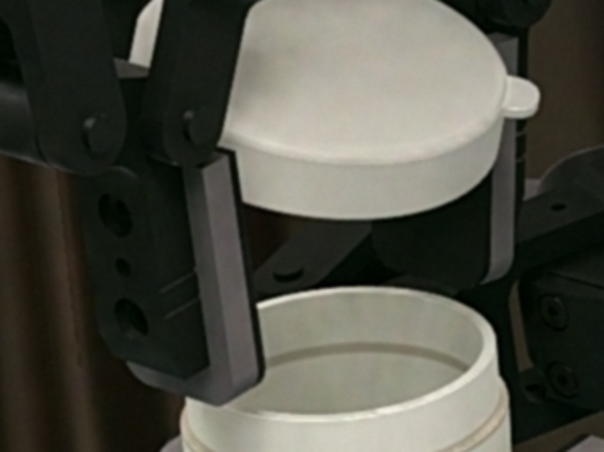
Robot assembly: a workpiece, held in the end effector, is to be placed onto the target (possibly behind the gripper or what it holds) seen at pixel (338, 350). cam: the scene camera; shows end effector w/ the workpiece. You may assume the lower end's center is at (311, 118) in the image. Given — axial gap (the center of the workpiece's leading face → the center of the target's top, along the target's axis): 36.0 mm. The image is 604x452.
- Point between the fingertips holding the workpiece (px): (320, 306)
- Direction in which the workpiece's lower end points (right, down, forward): [-0.14, 0.82, 0.55]
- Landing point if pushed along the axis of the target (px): (335, 349)
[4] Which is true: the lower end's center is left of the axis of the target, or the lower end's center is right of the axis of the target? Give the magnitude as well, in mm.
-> 0.5 mm left
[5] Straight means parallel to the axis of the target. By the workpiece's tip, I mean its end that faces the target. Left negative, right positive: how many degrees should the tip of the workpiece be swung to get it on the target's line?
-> 12.8°
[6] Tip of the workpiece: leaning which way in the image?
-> Left
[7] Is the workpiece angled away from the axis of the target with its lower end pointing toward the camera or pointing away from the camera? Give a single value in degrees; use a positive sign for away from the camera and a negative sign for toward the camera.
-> +9.8
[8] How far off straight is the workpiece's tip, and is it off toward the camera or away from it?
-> 9.8°, away from the camera
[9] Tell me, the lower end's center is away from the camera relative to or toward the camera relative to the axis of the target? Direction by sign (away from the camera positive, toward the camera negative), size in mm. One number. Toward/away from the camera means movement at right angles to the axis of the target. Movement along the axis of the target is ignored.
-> +0.2
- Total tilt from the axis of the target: 16.1 degrees
